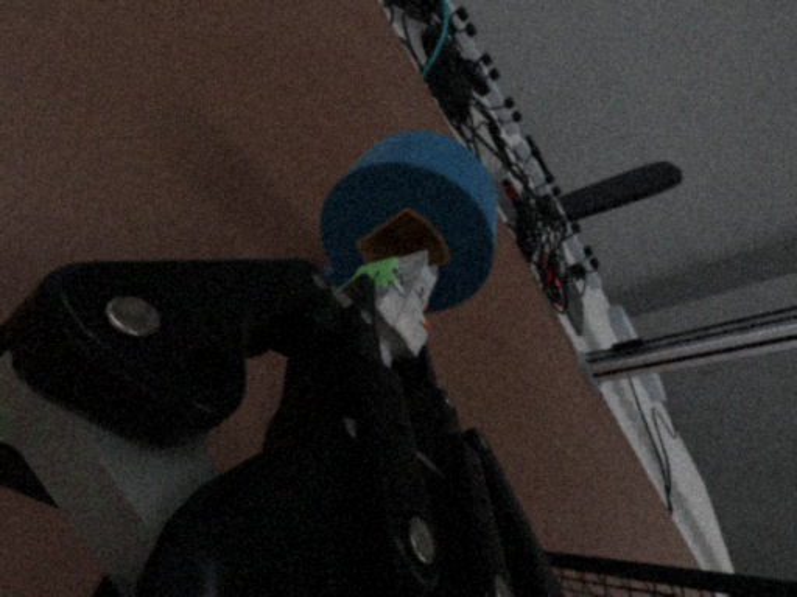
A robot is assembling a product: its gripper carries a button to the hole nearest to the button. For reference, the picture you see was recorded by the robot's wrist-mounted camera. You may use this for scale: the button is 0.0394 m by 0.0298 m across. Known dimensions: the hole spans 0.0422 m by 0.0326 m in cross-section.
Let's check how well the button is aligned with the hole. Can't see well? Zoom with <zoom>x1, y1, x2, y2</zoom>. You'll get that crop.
<zoom>320, 160, 510, 350</zoom>
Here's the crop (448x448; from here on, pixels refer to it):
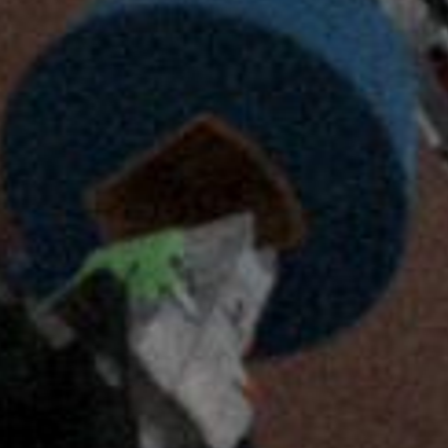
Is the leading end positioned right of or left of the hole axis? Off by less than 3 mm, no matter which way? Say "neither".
Right
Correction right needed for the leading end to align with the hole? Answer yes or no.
No
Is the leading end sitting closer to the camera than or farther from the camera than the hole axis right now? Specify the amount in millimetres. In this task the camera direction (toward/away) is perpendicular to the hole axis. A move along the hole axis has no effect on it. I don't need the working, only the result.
Farther, 0.2 mm
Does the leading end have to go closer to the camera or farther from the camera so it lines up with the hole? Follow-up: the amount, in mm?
Closer, 0.2 mm
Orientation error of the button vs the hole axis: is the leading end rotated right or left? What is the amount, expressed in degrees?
Right, 5°
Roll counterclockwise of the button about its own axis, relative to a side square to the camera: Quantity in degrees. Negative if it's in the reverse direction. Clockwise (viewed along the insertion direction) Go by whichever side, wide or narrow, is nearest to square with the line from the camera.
-36
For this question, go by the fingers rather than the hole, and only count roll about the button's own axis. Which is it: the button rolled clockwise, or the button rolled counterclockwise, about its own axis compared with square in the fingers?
Clockwise
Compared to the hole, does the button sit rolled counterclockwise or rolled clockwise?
Clockwise
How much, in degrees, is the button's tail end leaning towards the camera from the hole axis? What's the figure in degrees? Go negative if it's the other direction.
-6
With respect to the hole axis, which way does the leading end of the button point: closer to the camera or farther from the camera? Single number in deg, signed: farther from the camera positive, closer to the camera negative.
-6
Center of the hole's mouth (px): (192, 216)
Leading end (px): (200, 247)
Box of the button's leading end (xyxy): [130, 210, 276, 279]
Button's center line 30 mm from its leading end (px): (145, 347)
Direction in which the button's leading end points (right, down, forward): [0.36, -0.70, 0.61]
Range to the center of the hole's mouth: 17.2 cm
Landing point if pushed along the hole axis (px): (209, 224)
